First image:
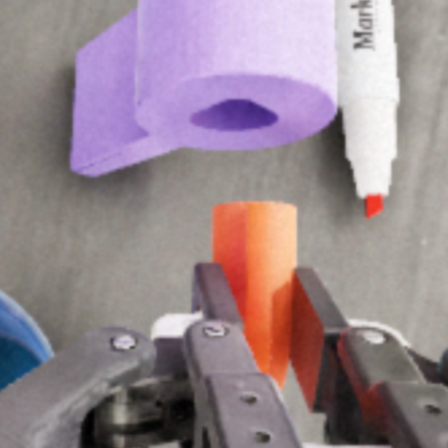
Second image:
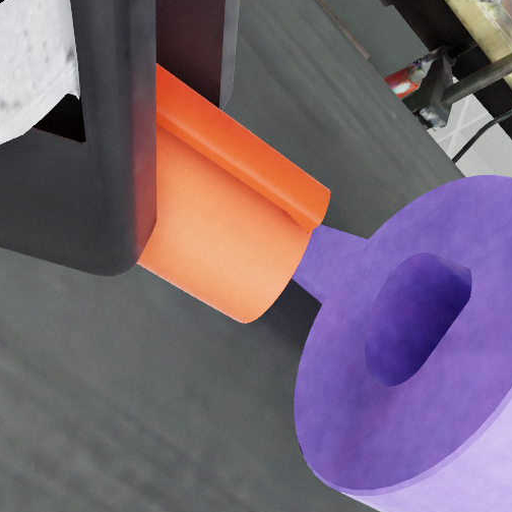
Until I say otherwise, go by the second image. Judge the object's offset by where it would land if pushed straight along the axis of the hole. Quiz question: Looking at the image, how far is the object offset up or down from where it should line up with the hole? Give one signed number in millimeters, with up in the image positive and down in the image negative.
-3.4 mm
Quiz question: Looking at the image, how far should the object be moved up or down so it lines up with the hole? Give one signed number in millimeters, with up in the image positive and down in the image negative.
+3.4 mm
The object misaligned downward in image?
Yes
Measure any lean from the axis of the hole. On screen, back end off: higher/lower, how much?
Lower, 1.9°
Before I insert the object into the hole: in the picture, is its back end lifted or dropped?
Dropped
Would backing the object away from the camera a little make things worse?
No
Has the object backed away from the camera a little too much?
No
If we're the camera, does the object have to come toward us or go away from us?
away from us
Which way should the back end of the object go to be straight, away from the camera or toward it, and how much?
Toward the camera, 2.5 degrees.
